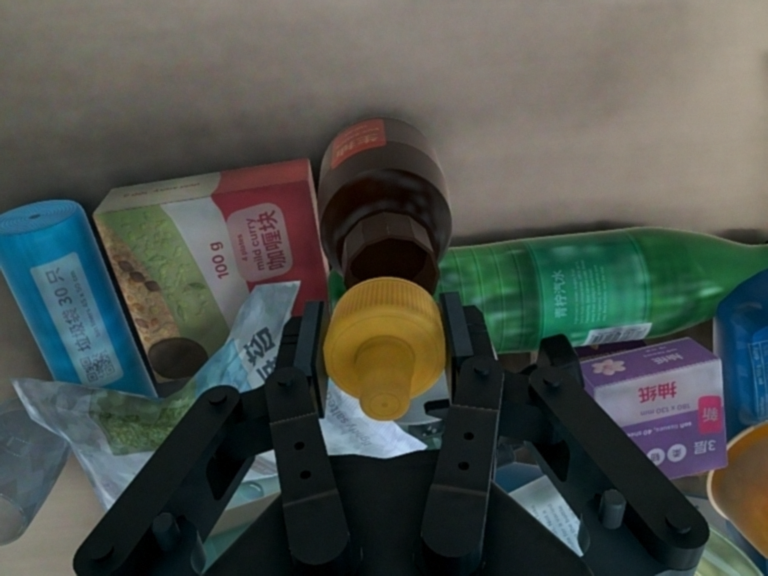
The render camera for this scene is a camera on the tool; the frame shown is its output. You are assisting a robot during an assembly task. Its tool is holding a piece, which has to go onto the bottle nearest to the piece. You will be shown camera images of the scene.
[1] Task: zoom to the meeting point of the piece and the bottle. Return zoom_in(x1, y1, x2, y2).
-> zoom_in(200, 120, 490, 410)
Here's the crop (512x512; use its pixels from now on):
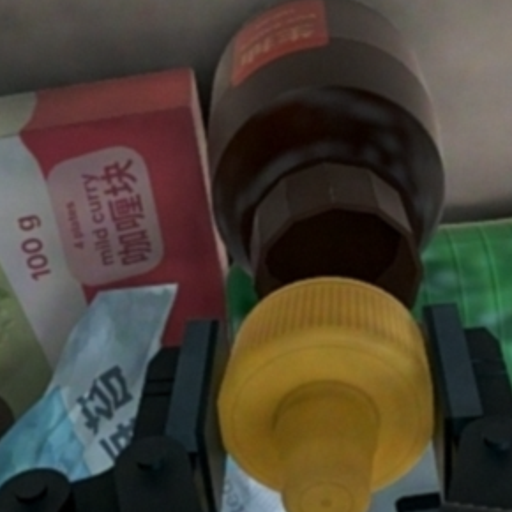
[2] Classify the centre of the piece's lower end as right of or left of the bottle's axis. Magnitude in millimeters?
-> 5.1 mm left
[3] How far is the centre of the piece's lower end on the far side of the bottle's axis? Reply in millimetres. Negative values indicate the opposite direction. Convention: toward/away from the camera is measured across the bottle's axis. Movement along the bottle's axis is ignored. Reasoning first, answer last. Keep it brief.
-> Leading end at [328, 355], bottle at [339, 278]
Gap along the axis ≈ 10.6 mm
Pushed straight on, it lands at [324, 327]
Its miss has a component of 44.8 px away from the camera
Scale that way ≈ 4.07 px/mm
Offset = 44.8 / 4.07 = 11.0 mm
Answer: 11.0
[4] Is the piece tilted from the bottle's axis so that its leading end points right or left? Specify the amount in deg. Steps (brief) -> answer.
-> Leading end at [328, 355]
30 mm back along its center line: [332, 453]
If it were straight, that would be at [345, 451]
The difference has a component of 13.2 px left
At about 5.62 px/mm, that's 13.2 / 5.62 = 2.3 mm
Its tail end leans asin(2.3 / 30) = 4° that way, so its leading end points right
Answer: 4 degrees right
